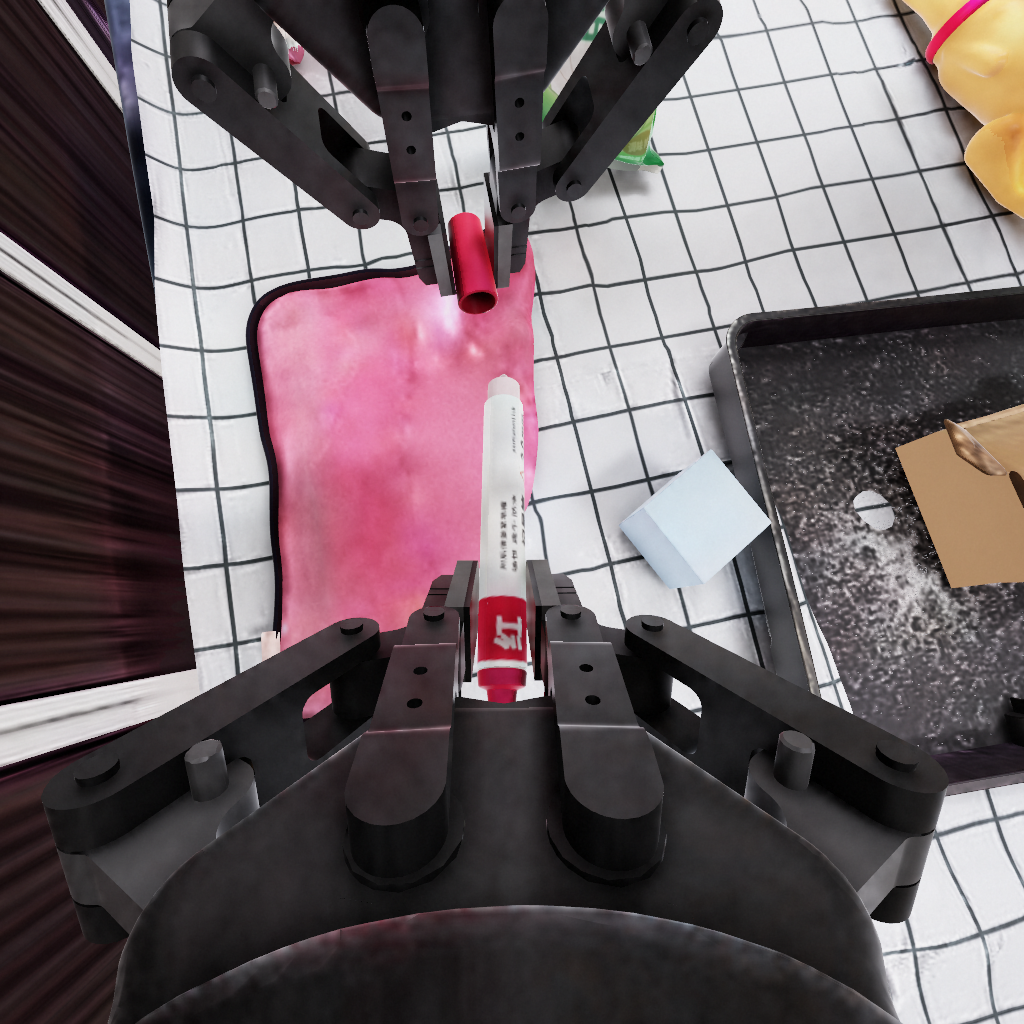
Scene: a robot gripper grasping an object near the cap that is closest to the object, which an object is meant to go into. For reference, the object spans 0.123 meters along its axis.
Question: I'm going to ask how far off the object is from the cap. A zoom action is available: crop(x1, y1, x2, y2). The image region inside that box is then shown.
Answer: crop(360, 260, 600, 500)
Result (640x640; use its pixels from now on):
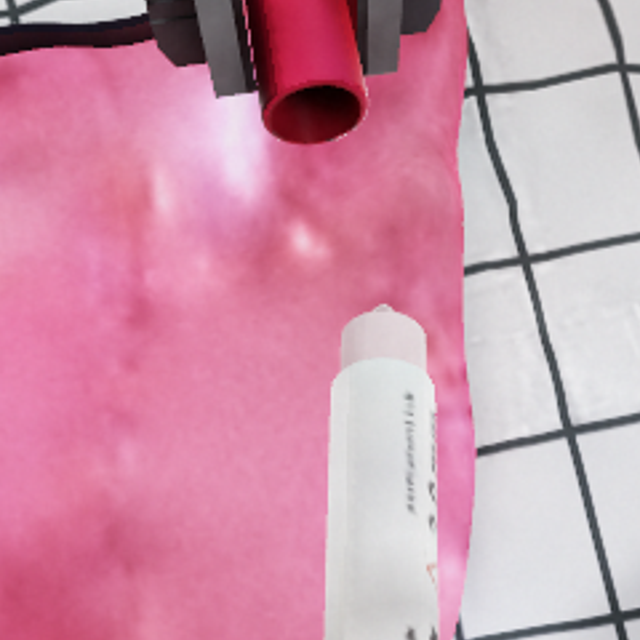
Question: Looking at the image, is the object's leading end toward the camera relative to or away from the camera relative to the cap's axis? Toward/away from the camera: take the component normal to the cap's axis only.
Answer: away
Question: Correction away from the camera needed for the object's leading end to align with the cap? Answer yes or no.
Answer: no
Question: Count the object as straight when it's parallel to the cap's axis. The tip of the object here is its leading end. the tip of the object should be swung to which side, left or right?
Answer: left
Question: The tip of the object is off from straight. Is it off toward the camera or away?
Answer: away
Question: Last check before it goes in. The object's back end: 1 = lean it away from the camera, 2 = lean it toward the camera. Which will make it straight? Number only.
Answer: 1
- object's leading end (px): (383, 308)
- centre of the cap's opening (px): (315, 114)
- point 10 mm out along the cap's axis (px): (327, 174)
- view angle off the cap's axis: 56°
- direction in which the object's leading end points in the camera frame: [0.00, -0.90, 0.43]
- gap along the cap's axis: 30.0 mm
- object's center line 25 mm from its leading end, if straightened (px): (413, 464)
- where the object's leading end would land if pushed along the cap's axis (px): (349, 129)
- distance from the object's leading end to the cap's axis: 7.0 mm
